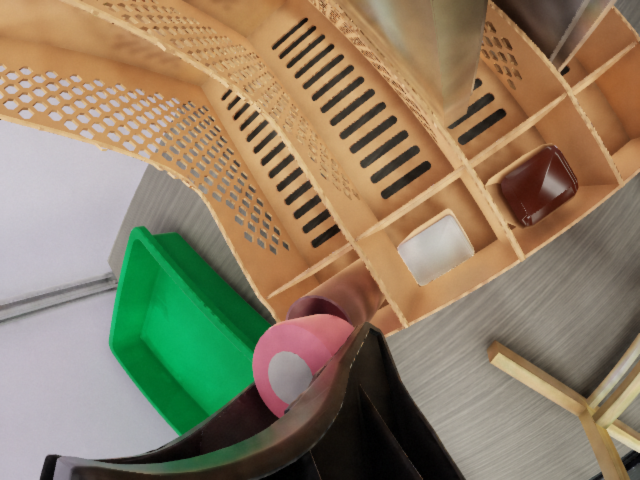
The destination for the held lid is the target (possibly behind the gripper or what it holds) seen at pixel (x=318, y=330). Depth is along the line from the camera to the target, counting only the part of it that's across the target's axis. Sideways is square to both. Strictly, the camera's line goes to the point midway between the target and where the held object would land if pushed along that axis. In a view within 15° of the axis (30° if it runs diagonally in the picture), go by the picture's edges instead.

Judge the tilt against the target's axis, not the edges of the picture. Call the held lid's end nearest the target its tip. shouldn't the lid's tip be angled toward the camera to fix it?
yes
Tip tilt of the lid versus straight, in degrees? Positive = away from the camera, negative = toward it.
+3.2°
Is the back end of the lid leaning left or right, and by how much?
Left, 15.5°
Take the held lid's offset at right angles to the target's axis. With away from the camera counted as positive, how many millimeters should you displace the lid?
11.9 mm
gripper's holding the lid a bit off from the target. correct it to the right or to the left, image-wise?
to the left
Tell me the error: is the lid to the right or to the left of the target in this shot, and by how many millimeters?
To the right, 13.6 millimeters
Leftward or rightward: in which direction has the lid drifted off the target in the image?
Rightward
